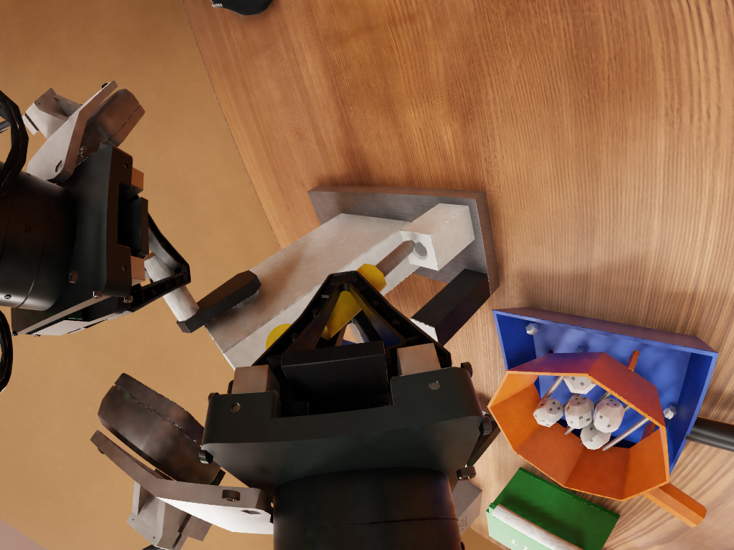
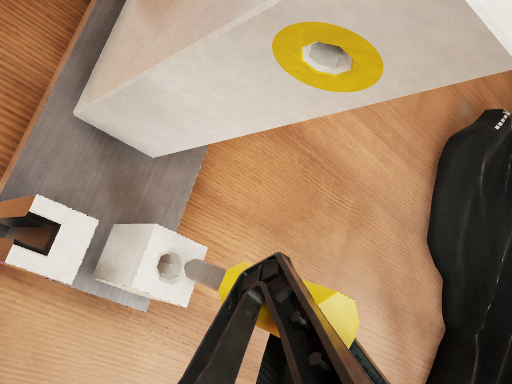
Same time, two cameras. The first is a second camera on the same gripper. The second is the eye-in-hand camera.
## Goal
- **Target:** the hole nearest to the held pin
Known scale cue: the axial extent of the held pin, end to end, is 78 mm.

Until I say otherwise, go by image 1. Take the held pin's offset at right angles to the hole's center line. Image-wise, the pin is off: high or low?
High
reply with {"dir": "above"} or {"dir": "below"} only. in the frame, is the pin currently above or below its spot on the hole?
{"dir": "above"}
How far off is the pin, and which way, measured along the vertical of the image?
6 mm toward the top
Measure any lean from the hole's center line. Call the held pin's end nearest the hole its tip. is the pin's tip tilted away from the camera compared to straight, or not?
yes
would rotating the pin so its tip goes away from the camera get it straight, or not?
no
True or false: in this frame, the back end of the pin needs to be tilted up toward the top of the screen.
True
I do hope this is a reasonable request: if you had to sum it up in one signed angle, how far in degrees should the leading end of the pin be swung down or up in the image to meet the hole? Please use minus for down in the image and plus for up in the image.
-3.7°
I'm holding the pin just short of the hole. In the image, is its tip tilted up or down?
Up
